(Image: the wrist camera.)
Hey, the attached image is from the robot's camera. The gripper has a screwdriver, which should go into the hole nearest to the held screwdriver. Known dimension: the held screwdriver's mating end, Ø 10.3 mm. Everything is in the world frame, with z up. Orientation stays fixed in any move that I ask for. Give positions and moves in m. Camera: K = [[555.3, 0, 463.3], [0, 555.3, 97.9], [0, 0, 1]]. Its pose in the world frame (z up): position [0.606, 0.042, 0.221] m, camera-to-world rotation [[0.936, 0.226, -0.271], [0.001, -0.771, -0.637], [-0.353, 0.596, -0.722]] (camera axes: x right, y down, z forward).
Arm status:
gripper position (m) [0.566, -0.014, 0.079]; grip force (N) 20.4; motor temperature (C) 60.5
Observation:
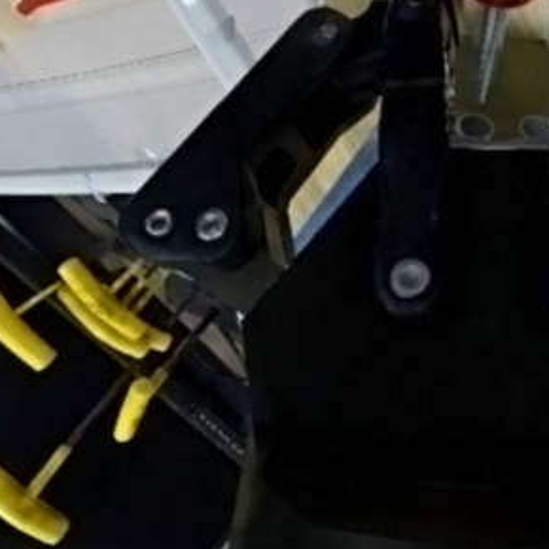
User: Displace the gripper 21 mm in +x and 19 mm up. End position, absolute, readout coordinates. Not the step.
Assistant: [0.587, -0.014, 0.098]
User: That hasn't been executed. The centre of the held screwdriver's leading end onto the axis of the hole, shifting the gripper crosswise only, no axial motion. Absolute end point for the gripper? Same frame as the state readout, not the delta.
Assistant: [0.569, -0.014, 0.085]
